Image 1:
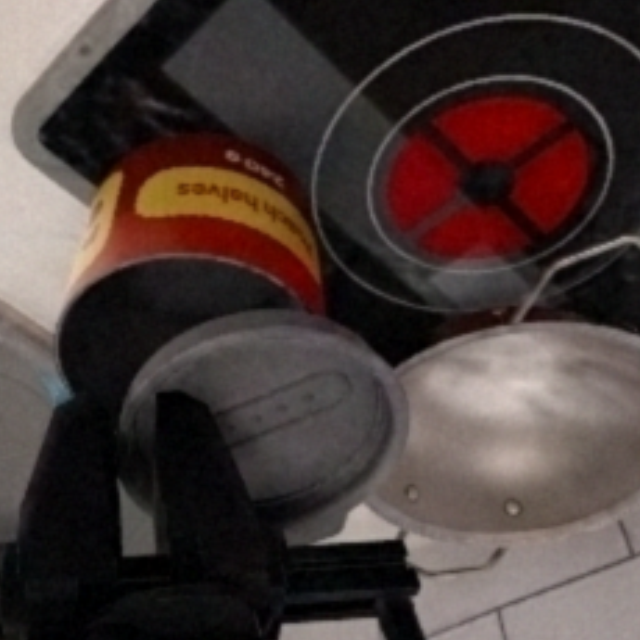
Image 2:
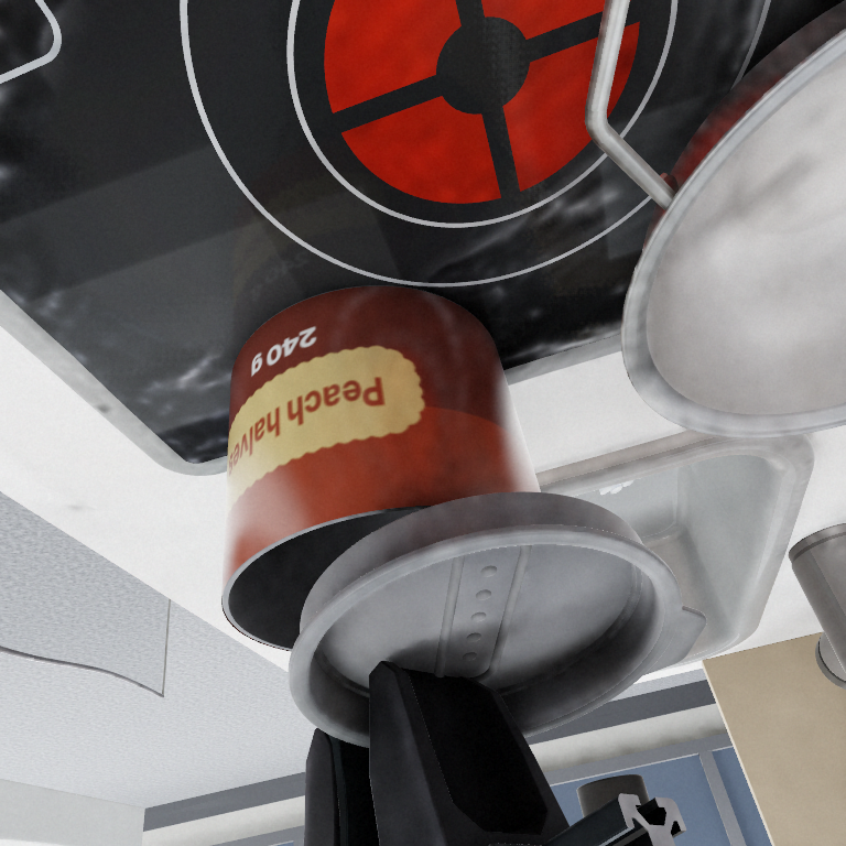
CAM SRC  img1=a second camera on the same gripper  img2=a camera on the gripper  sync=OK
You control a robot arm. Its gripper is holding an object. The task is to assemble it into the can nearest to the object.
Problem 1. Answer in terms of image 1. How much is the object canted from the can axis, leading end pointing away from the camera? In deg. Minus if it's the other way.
+4.7
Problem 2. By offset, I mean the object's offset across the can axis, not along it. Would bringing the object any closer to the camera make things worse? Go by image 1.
No
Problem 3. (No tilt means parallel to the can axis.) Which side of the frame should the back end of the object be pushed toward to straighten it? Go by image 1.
Left
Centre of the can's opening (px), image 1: (189, 362)
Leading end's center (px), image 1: (254, 414)
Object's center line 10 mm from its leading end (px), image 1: (262, 446)
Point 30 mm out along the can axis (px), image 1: (180, 464)
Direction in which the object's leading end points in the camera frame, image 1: [-0.08, -0.56, 0.82]
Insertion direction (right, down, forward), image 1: [0.09, -0.63, 0.77]
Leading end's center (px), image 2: (476, 609)
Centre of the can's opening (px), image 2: (395, 594)
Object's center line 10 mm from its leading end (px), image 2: (489, 660)
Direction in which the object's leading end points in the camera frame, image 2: [-0.16, -0.65, 0.74]
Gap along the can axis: 9.3 mm
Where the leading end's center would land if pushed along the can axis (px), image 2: (466, 561)
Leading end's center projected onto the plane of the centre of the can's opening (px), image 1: (254, 385)
